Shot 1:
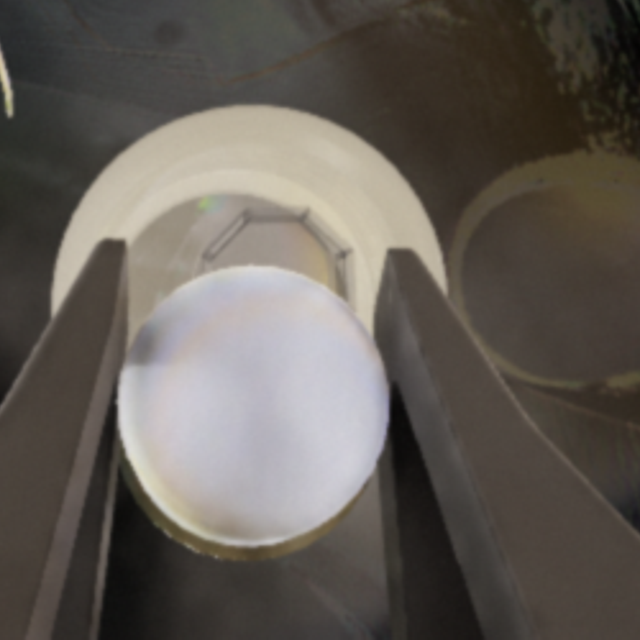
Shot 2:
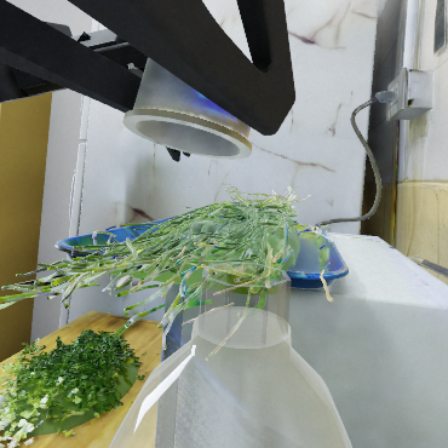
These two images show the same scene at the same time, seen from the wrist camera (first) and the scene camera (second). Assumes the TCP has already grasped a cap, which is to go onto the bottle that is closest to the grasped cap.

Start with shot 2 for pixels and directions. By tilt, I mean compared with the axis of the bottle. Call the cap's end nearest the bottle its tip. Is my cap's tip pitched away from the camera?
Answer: No.
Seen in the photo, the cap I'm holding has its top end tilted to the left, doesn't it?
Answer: No
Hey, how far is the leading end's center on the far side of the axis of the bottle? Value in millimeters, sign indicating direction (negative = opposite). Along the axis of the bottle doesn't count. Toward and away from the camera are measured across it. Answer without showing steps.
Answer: -7.7
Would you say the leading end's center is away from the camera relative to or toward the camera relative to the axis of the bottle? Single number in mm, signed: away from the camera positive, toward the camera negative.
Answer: -7.7
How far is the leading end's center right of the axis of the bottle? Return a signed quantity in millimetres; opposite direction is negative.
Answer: -17.6
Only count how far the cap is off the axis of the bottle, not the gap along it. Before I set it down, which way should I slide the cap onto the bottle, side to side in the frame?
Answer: Right
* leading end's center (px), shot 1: [247, 418]
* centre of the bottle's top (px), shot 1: [280, 282]
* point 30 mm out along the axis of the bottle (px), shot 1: [296, 272]
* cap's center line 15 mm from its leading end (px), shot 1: [253, 399]
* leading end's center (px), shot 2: [188, 140]
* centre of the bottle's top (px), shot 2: [245, 273]
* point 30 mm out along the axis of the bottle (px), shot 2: [252, 166]
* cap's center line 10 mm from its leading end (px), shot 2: [197, 104]
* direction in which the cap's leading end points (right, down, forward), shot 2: [-0.20, 0.96, -0.19]
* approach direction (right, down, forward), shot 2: [-0.07, 1.00, -0.04]
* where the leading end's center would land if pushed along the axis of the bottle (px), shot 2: [178, 278]
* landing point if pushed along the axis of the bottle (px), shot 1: [237, 400]
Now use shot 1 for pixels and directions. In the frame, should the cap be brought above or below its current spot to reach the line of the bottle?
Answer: Above
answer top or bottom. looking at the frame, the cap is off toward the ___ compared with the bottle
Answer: bottom
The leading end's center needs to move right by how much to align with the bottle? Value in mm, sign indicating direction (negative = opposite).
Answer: 6.5
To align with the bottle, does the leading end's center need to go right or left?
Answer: right
